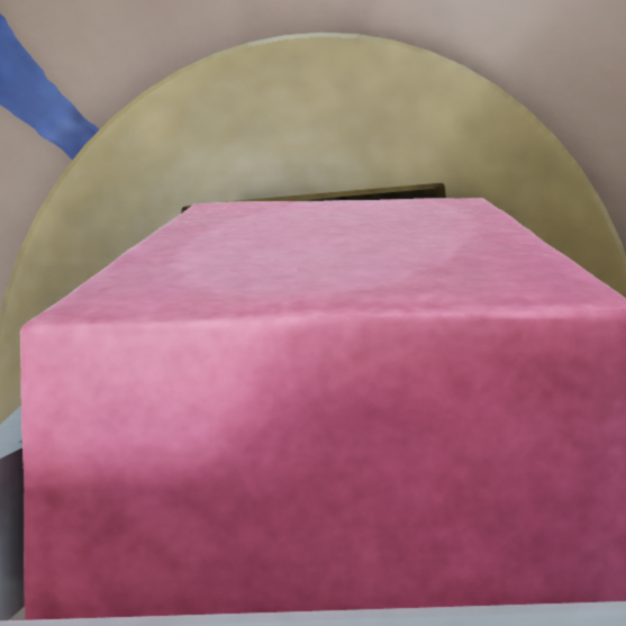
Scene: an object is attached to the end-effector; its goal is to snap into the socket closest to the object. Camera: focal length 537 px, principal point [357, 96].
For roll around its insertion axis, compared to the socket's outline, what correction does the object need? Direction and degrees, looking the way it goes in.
Counterclockwise 4°
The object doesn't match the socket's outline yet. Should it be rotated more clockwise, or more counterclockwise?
It should be rotated more counterclockwise.
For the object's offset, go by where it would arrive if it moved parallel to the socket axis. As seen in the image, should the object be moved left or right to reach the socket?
Left
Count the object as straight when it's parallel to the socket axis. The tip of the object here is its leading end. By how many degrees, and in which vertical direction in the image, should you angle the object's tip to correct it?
15° down
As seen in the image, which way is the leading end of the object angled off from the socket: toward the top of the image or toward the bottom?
top
